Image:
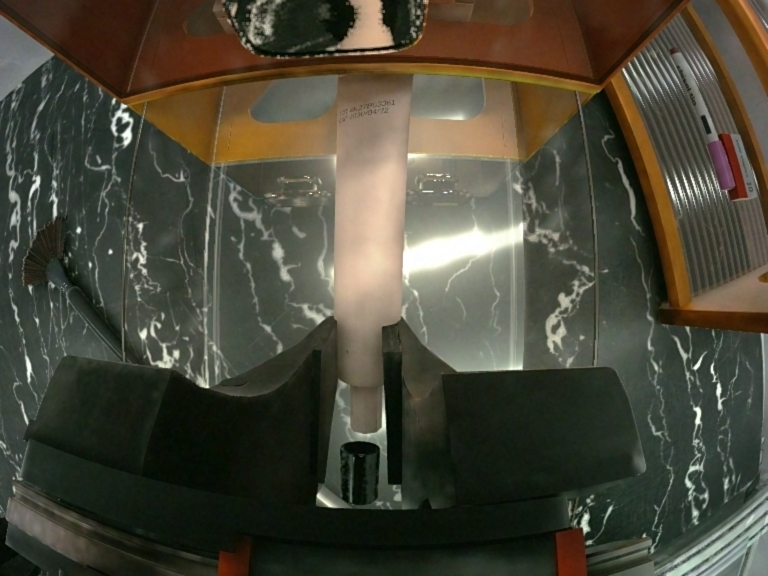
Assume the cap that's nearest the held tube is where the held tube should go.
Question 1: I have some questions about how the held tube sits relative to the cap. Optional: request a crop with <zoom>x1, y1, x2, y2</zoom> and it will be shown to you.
<zoom>280, 330, 430, 480</zoom>
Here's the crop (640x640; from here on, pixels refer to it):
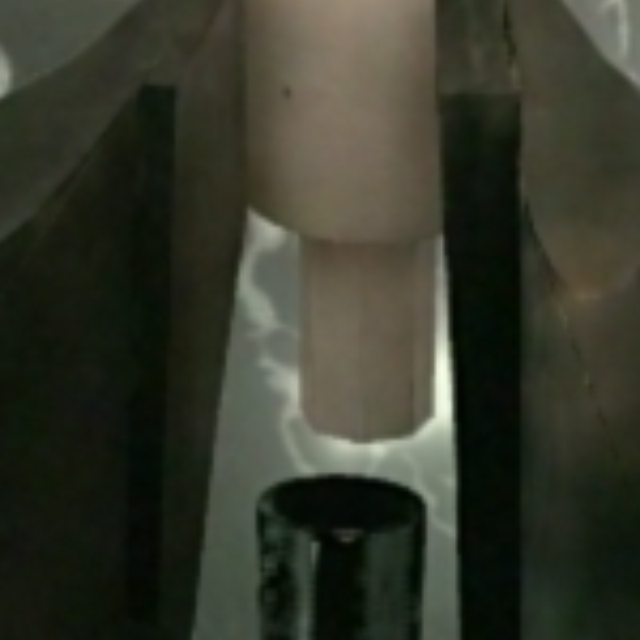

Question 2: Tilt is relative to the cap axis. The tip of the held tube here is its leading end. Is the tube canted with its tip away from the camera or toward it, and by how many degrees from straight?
Tip away from the camera, 9°

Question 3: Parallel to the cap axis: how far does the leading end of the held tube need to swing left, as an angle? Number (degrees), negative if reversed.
1

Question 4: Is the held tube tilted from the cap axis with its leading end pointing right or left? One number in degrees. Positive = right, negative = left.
1

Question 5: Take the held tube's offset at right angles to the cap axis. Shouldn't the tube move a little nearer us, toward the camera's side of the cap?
No

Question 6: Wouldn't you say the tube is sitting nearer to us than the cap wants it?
Yes

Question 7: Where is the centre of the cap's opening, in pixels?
(342, 502)

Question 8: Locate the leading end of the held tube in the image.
(366, 413)

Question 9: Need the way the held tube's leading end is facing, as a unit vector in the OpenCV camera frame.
[-0.02, 0.99, 0.11]

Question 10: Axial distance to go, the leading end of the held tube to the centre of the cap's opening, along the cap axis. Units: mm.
10.6 mm

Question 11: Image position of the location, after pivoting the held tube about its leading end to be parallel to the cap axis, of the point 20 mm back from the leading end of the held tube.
(371, 218)

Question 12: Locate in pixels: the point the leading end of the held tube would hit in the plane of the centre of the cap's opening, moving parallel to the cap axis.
(364, 510)
